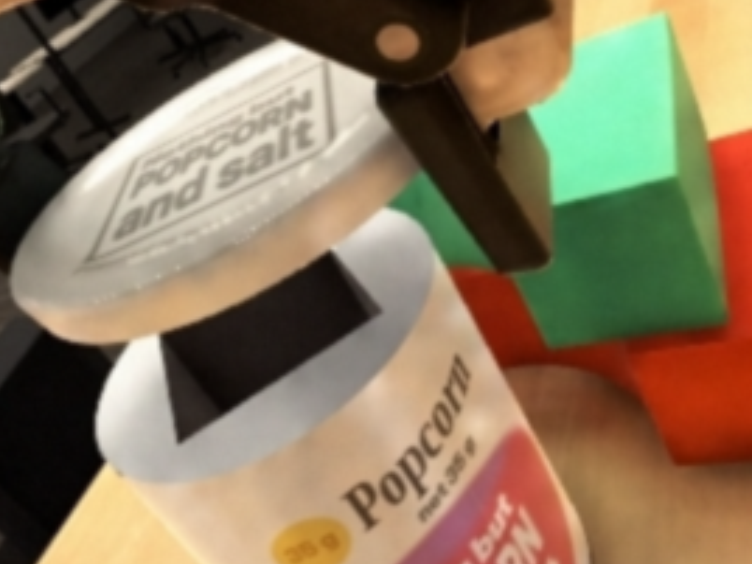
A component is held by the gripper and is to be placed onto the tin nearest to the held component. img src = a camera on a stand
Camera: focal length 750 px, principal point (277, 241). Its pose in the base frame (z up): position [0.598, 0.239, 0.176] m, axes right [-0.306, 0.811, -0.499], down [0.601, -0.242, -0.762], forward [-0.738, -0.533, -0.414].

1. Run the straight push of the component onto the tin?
No. Move the component 13.0 mm left and 11.9 mm farther from the camera. Then push it straight on.
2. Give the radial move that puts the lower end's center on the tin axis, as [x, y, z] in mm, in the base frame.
[-1.3, -17.5, 0.0]
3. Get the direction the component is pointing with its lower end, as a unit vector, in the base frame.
[-0.01, -0.03, -1.00]
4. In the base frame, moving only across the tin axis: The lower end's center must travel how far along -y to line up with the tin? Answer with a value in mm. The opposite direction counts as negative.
17.5
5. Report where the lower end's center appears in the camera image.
(240, 172)
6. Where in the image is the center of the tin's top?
(255, 323)
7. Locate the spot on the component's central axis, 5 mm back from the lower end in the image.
(225, 147)
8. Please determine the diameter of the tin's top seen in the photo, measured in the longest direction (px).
393
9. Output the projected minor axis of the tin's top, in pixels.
195
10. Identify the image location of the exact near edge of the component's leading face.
(319, 259)
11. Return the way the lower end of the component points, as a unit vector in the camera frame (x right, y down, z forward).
[0.48, 0.76, 0.44]
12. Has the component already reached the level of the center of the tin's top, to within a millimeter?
No
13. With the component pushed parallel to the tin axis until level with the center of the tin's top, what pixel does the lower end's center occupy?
(330, 310)
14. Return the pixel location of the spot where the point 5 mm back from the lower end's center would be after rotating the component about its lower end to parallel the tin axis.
(224, 147)
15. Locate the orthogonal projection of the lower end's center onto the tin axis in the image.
(165, 197)
